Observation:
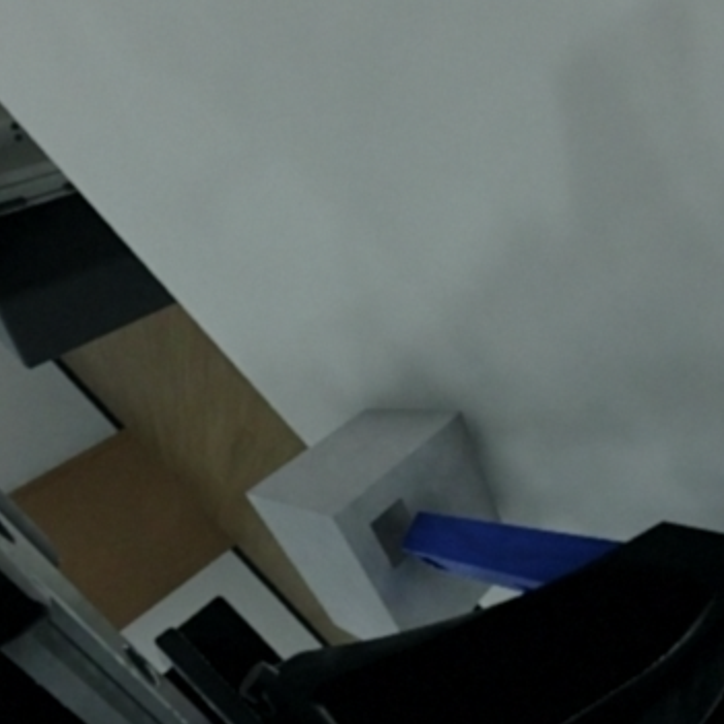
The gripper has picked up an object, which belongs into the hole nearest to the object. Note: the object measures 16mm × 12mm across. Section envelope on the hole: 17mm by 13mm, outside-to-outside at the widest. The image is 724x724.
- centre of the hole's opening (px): x=397, y=533
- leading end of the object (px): x=427, y=541
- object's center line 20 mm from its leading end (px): x=472, y=550
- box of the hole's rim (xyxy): [369, 496, 423, 570]
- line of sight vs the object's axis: 38 deg
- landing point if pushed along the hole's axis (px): x=419, y=538
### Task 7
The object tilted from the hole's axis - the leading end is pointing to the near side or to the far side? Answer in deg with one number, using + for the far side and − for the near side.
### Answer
6
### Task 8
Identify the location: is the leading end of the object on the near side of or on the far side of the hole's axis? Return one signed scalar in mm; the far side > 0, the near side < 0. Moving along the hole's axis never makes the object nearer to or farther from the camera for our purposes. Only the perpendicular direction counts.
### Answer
8.7
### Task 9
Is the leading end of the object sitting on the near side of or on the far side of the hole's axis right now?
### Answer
far side
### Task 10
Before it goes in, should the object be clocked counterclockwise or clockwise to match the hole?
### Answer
clockwise
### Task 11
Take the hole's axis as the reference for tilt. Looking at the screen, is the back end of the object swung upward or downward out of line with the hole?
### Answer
upward
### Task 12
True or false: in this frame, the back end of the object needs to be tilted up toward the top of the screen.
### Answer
False
